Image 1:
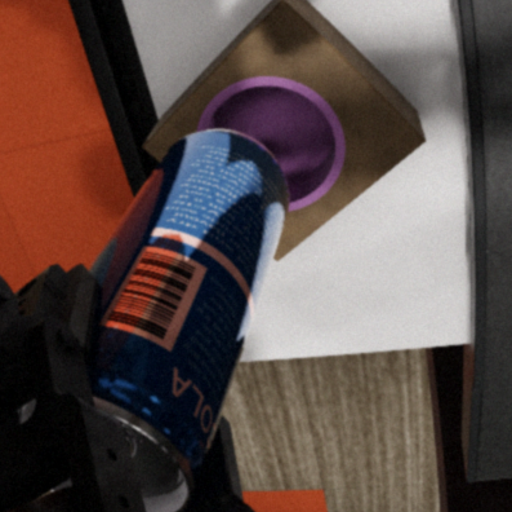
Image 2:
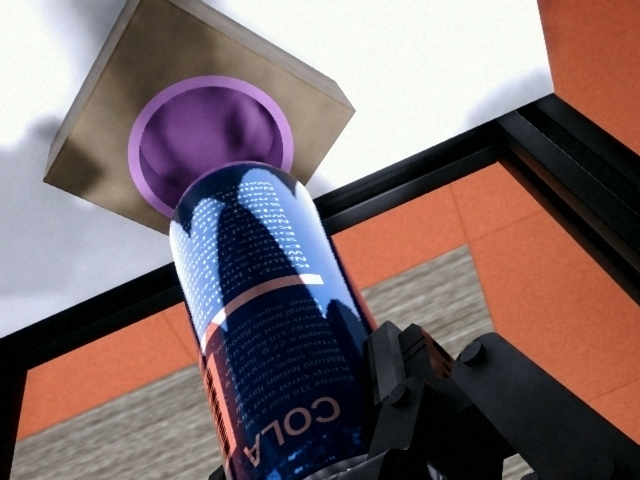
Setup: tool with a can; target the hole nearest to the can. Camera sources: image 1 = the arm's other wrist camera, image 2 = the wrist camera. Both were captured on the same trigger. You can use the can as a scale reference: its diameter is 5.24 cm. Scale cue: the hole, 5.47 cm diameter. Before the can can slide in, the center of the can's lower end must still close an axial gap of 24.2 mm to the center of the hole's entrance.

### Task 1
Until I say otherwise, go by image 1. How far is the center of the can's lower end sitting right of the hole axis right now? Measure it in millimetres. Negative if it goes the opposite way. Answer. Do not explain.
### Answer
-12.9

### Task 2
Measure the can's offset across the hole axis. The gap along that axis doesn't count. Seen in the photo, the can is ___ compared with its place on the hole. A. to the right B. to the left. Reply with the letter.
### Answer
B

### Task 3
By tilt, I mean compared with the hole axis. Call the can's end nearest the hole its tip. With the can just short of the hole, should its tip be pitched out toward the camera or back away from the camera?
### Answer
Back away from the camera

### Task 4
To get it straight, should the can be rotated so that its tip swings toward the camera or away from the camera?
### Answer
Away from the camera

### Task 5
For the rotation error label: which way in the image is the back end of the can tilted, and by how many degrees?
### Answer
Left, 5°

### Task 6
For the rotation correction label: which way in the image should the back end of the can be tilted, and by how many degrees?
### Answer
Right, 5°

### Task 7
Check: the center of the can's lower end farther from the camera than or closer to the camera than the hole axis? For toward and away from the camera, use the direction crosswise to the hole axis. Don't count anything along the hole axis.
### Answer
Farther

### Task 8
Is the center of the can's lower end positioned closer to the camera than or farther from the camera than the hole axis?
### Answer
Farther

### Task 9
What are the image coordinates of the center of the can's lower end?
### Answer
[227, 181]

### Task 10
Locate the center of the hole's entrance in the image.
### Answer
[269, 147]

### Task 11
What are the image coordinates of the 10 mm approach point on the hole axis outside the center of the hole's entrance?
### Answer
[267, 157]

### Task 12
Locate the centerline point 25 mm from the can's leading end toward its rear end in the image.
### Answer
[210, 216]

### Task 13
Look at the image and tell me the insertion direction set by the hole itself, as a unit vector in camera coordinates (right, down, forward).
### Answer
[0.18, -0.58, 0.79]

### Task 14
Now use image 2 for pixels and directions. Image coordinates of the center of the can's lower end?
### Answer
[238, 215]

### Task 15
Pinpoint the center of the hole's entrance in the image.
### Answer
[212, 155]

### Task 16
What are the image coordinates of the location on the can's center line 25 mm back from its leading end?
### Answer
[253, 255]

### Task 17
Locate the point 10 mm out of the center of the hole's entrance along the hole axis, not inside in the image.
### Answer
[215, 166]

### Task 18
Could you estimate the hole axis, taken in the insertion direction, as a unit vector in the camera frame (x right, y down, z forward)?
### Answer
[-0.21, -0.51, 0.83]

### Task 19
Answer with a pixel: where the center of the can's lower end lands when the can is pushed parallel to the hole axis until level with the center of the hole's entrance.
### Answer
[231, 185]

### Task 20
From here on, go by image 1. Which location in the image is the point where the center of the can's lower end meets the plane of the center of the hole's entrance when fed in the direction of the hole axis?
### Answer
[235, 154]
